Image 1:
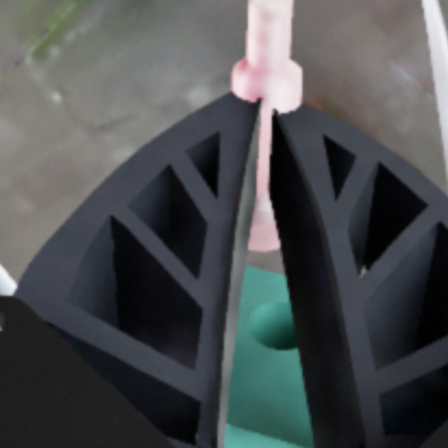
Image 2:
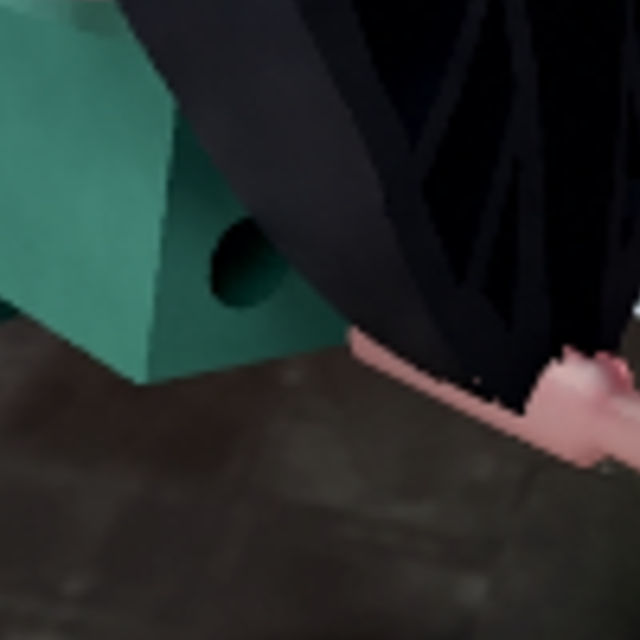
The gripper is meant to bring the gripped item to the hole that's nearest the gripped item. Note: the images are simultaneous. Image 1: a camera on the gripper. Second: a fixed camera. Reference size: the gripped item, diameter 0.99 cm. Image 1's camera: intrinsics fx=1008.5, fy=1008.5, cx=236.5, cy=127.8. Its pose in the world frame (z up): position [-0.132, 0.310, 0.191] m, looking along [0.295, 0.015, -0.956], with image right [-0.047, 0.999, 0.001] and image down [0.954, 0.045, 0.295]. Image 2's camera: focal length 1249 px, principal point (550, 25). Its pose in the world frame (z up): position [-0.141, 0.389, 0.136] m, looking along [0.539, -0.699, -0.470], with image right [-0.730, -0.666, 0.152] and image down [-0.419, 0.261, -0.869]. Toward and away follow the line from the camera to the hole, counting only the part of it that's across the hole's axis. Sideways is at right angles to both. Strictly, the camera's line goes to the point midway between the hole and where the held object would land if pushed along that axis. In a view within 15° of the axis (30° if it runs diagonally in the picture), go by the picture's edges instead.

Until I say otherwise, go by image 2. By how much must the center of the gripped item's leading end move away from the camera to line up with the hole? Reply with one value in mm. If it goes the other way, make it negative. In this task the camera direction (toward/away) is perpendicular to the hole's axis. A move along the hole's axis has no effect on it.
-5.5
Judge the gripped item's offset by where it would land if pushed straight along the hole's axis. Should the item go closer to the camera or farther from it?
Closer
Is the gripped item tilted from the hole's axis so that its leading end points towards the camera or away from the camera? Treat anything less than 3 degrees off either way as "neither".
neither
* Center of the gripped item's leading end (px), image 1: (260, 230)
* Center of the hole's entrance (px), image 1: (281, 325)
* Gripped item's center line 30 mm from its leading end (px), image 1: (267, 64)
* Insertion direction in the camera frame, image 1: [-0.05, 0.83, 0.56]
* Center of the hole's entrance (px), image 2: (251, 261)
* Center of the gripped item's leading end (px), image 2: (385, 317)
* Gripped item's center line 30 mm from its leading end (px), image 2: (609, 417)
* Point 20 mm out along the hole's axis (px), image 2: (367, 315)
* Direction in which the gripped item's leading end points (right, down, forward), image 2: [-0.76, -0.15, 0.63]
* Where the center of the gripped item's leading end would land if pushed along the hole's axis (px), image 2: (286, 272)
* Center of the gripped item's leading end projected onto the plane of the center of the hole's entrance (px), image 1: (254, 310)
